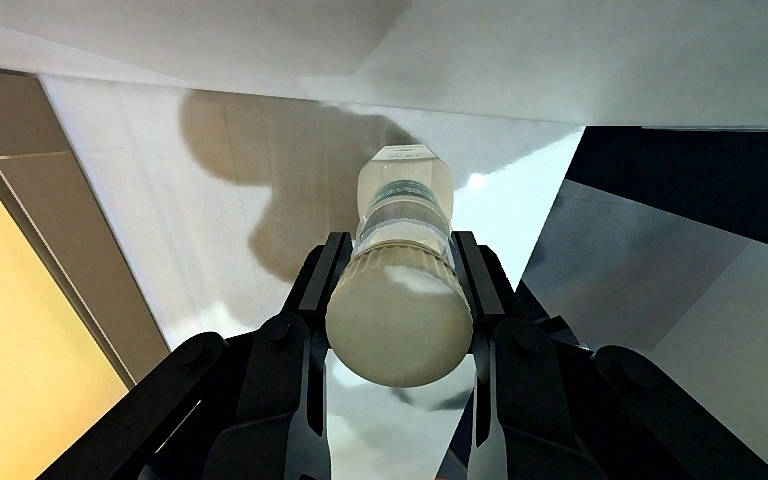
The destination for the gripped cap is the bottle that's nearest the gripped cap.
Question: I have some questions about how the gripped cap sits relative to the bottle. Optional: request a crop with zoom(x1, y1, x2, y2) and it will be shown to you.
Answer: zoom(290, 190, 530, 430)
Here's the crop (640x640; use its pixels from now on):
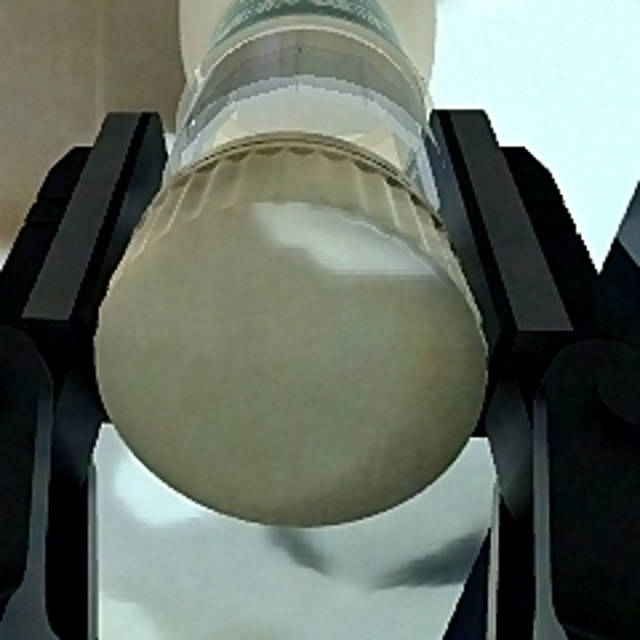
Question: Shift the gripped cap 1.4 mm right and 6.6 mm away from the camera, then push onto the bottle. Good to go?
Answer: No. That move goes the wrong way. Swing the gripped cap's rear end 9 degrees away from the camera, pivoting on its leading end. Move the gripped cap 1.4 mm right and 6.6 mm toward the camera. Then push it straight on.
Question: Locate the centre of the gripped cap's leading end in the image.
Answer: [290, 282]
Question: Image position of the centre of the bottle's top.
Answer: [303, 207]
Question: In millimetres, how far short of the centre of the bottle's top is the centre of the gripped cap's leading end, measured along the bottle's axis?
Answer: 7.6 mm
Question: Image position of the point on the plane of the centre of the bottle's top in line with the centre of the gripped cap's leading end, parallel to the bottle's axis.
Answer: [292, 246]
